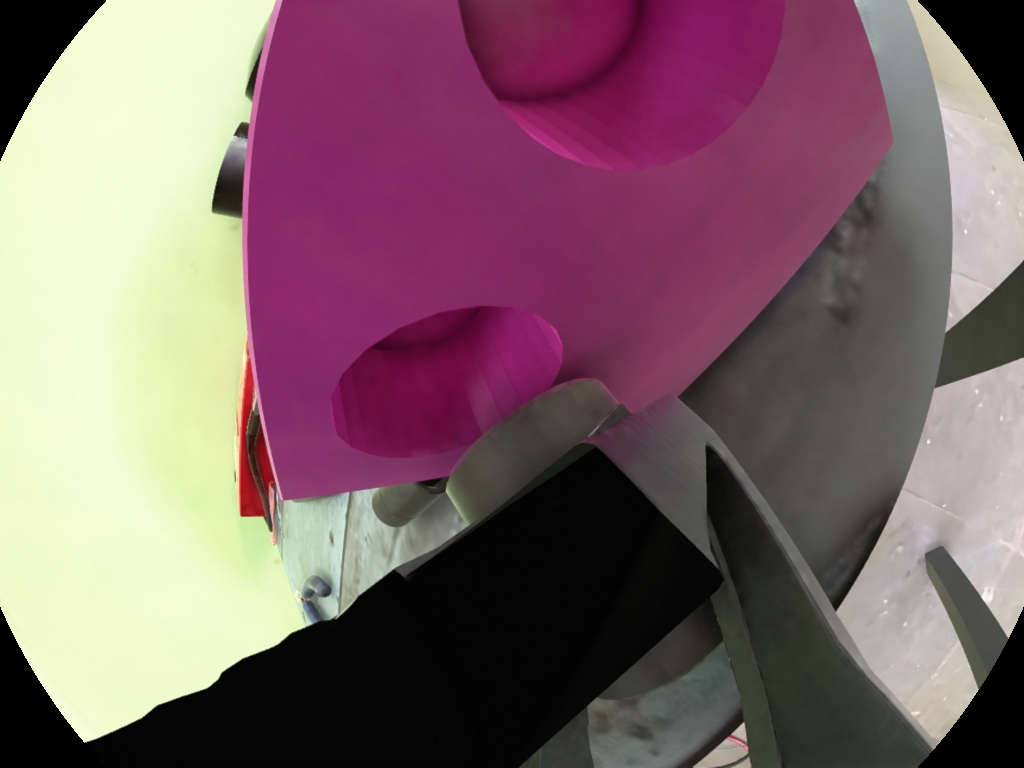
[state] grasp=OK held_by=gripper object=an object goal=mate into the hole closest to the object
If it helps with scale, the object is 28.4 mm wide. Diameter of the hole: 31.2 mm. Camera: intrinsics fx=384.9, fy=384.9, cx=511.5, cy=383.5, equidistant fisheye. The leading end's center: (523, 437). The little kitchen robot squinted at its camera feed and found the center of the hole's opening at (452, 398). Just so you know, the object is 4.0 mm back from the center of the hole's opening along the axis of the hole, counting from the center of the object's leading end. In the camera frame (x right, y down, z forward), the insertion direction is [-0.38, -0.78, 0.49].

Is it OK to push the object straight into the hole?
No. Tilt the object's tail end 11.1° to the left and 6.3° toward the viewer, pivoting on its leading end. Shift the object 7 mm to the left and 12 mm toward the viewer. Then guide it straight in.
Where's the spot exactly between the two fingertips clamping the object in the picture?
(595, 499)
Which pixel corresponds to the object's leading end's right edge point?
(597, 385)
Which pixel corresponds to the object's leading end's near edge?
(519, 403)
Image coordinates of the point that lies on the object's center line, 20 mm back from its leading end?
(602, 544)
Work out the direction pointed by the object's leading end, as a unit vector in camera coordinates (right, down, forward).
[-0.56, -0.74, 0.37]
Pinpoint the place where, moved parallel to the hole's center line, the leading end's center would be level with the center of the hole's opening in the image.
(513, 415)
